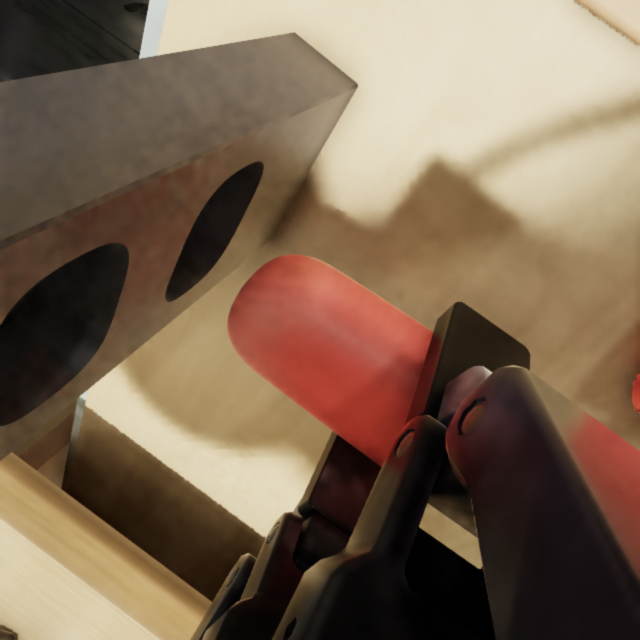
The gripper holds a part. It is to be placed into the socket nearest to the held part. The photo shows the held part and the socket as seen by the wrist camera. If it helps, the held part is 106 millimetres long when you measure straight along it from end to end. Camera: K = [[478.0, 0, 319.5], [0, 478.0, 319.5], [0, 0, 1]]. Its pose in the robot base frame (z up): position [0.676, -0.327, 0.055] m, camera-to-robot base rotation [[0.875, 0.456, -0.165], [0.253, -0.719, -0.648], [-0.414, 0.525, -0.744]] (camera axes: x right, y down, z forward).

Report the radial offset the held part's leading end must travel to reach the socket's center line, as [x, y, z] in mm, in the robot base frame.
[2.4, 9.1, 3.1]
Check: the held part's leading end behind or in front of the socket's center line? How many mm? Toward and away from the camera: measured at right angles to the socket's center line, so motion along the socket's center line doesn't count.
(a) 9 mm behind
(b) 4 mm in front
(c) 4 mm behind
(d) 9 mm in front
a
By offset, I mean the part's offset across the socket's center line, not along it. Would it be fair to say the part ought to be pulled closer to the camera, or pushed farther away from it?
pulled
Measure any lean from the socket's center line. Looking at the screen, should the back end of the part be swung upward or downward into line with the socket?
downward
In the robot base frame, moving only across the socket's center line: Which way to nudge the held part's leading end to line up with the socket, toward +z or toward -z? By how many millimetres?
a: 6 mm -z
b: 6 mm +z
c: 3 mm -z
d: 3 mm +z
d
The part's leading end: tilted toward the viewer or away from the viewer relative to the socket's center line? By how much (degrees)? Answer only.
Toward, 3.8 degrees
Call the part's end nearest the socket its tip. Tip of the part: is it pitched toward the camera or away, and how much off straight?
Toward, 3.8°
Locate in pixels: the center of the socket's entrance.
[213, 236]
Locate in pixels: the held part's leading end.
[243, 286]
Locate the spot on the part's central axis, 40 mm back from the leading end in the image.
[376, 381]
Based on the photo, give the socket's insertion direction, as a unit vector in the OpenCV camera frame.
[-0.78, -0.63, -0.01]
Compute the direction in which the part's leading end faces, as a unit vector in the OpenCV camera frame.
[-0.81, -0.58, -0.08]
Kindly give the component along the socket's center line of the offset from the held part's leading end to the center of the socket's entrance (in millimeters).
11 mm
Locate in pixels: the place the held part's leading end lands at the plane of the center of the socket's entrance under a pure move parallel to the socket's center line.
[208, 258]
